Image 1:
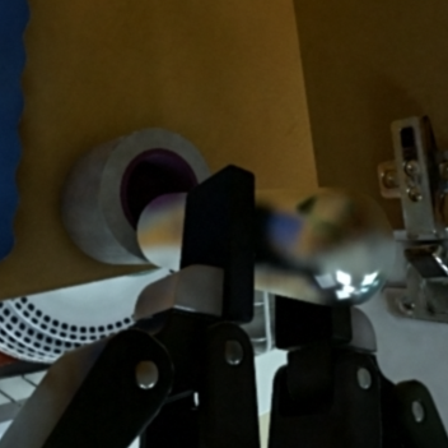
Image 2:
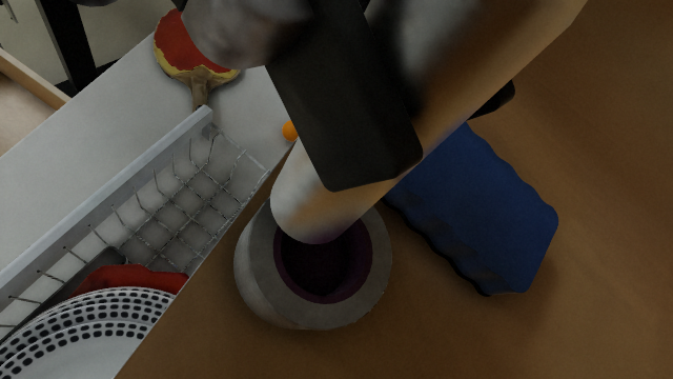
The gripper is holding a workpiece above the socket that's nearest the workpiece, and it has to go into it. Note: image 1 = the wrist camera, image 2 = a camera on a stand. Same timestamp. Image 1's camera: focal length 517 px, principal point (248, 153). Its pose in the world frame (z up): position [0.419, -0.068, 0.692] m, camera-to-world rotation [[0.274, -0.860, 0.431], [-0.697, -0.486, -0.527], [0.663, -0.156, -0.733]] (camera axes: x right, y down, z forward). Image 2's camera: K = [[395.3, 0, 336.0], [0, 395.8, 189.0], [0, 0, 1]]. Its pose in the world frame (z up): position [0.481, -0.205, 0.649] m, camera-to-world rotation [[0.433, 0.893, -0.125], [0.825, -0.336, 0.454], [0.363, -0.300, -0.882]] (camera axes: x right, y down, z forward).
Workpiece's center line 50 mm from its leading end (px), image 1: (251, 238)
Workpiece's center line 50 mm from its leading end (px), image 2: (384, 109)
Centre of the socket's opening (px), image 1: (162, 194)
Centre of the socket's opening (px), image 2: (325, 249)
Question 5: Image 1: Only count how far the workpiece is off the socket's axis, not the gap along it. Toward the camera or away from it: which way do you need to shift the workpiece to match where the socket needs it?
Away
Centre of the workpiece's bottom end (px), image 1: (170, 230)
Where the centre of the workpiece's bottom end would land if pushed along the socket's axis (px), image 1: (154, 231)
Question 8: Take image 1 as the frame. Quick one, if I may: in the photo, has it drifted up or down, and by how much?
Down, 13.3 mm
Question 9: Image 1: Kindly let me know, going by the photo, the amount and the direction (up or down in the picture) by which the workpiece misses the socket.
Down, 13.3 mm
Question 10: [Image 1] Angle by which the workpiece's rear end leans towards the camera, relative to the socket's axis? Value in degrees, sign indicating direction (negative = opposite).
8
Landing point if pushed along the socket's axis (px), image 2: (300, 214)
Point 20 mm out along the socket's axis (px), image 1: (193, 188)
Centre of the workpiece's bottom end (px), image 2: (309, 206)
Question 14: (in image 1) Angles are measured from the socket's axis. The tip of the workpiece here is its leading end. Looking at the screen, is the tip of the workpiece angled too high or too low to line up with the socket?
Too high
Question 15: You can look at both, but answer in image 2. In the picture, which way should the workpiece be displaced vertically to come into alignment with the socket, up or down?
Down
